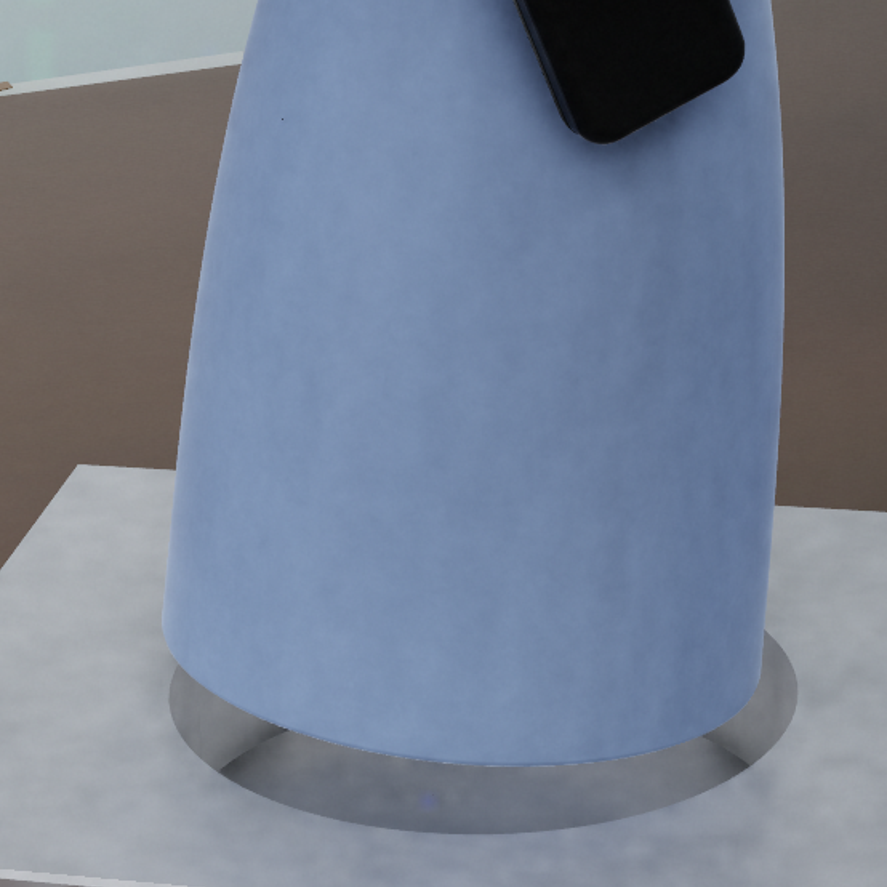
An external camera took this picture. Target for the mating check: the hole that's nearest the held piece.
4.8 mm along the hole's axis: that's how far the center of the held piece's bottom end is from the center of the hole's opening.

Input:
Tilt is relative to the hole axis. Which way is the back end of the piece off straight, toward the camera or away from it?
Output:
Away from the camera, by 3.1°.
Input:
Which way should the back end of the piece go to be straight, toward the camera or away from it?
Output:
Toward the camera, by 3.1°.
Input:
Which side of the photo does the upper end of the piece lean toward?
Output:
The right.
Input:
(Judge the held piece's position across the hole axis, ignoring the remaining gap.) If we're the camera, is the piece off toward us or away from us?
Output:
away from us
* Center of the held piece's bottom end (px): (458, 642)
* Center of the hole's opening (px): (480, 684)
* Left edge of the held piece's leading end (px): (161, 620)
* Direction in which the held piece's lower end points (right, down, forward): [-0.04, 0.93, 0.36]
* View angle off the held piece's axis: 67.5°
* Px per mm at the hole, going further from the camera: 3.4
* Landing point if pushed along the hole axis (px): (459, 675)
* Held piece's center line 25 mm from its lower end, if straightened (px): (455, 466)
